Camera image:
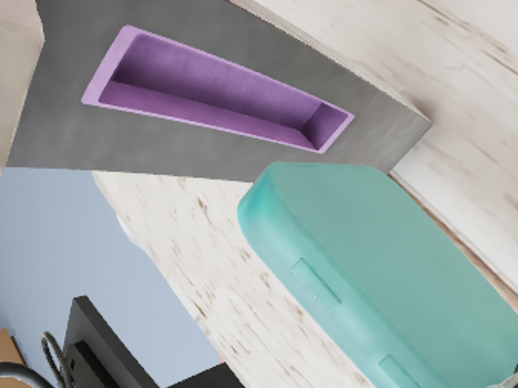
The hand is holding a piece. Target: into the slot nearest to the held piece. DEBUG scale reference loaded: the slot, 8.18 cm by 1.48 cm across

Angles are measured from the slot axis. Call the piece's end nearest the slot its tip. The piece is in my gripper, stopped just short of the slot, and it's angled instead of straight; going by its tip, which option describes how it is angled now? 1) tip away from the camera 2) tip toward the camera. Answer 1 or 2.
2
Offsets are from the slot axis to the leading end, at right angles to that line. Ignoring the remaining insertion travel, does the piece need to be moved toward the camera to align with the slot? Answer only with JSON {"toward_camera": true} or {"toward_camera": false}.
{"toward_camera": true}
